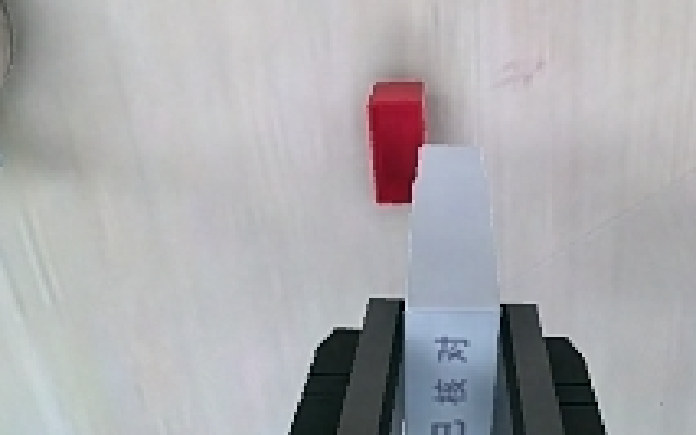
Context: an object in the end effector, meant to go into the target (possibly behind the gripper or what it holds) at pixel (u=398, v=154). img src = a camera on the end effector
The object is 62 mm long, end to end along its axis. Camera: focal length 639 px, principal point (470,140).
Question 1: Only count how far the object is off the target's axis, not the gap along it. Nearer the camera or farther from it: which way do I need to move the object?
Farther from it.
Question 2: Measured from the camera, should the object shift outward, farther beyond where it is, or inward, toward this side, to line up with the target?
Outward
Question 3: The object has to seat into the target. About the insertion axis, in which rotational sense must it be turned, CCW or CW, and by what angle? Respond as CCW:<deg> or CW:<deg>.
CCW:3
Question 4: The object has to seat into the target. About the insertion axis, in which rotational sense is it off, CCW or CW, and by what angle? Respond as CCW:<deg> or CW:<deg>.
CW:3
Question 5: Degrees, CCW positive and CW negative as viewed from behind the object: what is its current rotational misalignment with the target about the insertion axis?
-3°
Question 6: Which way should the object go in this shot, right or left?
It should go left.
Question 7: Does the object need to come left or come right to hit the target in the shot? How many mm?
Left, 15.6 mm
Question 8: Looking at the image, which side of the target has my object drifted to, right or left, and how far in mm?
Right, 15.6 mm
